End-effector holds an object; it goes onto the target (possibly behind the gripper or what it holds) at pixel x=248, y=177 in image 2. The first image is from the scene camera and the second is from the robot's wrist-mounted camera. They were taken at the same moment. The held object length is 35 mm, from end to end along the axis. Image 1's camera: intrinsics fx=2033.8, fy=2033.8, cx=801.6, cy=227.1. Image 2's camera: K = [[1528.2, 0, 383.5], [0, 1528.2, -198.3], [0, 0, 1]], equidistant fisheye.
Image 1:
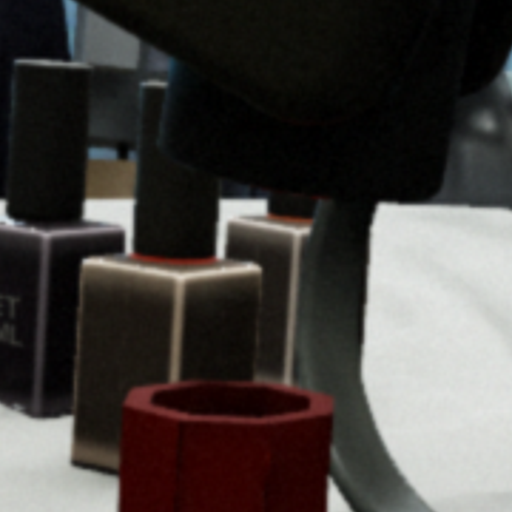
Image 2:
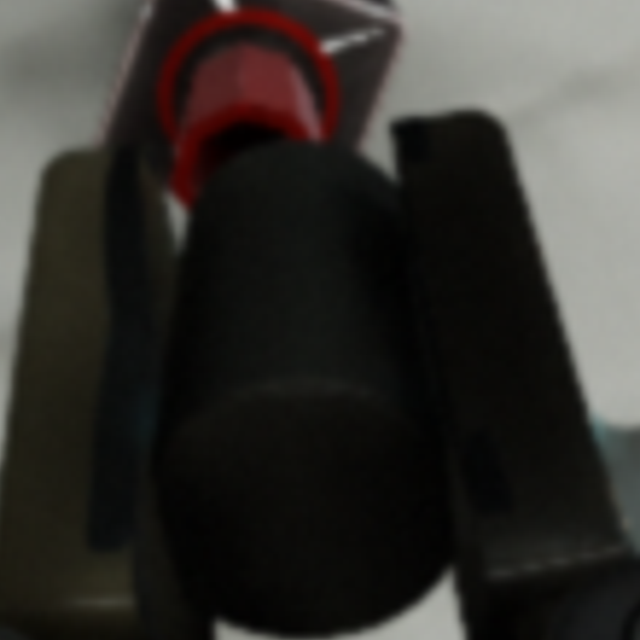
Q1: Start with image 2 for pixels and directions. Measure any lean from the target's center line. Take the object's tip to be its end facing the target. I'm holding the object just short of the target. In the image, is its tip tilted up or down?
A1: Up
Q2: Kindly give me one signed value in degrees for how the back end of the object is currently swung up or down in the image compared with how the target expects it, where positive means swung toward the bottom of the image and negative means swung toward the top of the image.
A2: +7.4°
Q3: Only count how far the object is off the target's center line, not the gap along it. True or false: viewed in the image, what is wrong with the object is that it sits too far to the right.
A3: True
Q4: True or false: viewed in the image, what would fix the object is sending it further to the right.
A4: False
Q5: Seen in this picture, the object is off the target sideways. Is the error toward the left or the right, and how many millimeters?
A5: Toward the right, 4 mm
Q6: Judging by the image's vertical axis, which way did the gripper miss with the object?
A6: Down
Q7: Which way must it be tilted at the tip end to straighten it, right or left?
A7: left
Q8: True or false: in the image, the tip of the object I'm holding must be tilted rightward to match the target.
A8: False
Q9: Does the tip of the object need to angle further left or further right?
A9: Further left
